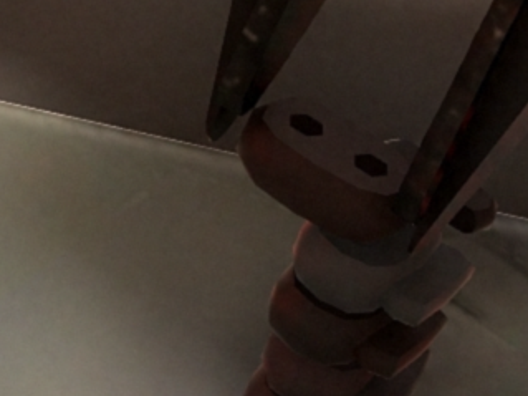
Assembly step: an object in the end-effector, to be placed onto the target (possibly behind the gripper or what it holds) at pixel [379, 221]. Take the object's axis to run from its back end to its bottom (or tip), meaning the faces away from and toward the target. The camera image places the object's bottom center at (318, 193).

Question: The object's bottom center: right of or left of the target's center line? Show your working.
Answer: Bottom at (318, 193), target at (379, 221)
Gap along the axis ≈ 0.7 mm
Pushed straight on, it lands at (316, 197)
Its miss has a component of 67.4 px left
Scale that way ≈ 8.6 px/mm
Offset = 67.4 / 8.6 = 7.8 mm
Final answer: left
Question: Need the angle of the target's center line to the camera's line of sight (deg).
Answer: 57 degrees
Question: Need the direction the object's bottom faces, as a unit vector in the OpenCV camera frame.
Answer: [-0.30, 0.78, 0.55]
